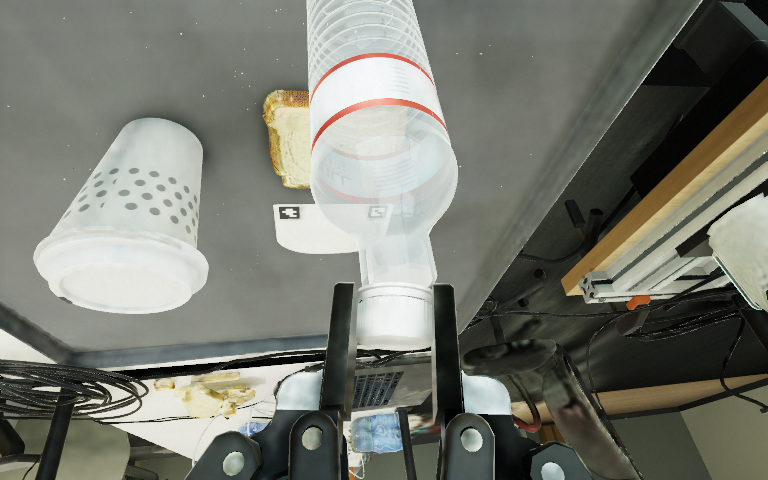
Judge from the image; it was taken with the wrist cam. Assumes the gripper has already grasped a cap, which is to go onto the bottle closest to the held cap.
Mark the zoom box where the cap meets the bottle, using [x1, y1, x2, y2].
[330, 240, 470, 380]
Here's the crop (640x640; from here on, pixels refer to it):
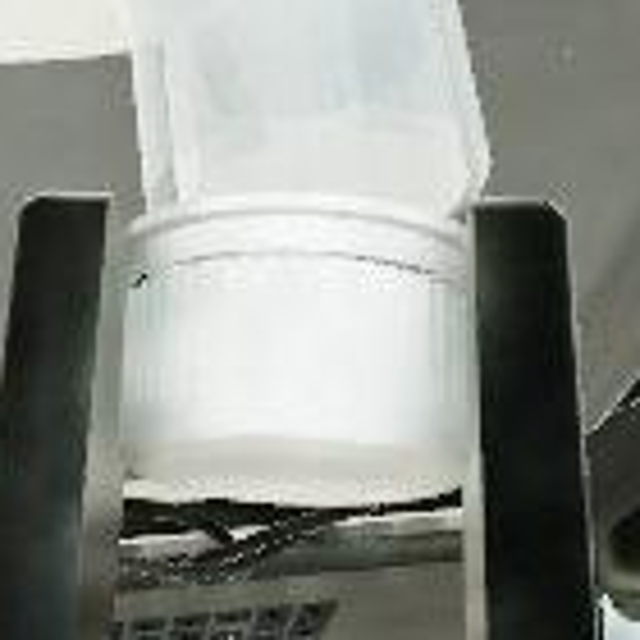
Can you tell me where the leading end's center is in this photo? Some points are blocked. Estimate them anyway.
(303, 248)
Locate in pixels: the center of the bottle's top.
(325, 201)
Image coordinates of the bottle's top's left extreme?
(182, 224)
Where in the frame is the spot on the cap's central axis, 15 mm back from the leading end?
(296, 453)
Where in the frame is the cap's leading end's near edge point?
(287, 184)
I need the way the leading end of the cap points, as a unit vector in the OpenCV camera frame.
[0.05, -0.90, 0.43]
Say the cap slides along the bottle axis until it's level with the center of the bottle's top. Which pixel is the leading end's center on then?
(293, 185)
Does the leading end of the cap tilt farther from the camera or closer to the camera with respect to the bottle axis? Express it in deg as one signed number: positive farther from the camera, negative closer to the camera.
-6
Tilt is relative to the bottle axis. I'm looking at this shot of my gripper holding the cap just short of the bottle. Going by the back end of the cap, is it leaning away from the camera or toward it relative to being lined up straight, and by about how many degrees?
Away from the camera, 6°
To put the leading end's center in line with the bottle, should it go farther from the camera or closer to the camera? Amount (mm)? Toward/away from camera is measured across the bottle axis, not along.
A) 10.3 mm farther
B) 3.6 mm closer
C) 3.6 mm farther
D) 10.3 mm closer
C
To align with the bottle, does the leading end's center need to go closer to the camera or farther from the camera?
farther
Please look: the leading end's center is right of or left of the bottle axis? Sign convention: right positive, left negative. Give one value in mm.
-2.2
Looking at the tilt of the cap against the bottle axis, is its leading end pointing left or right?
right
